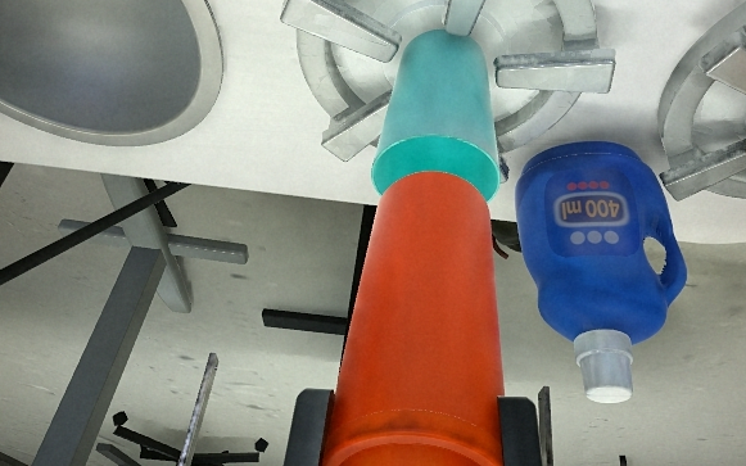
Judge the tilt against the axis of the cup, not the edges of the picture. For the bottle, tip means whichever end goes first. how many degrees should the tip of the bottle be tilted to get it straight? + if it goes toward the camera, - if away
+19°
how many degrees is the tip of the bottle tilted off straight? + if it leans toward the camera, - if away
-19°
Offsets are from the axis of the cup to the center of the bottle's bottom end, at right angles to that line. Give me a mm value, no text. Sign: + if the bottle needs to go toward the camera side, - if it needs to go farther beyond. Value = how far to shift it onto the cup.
-20.8
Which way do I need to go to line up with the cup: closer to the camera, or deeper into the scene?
Deeper into the scene.
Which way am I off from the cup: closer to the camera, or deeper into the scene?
Closer to the camera.
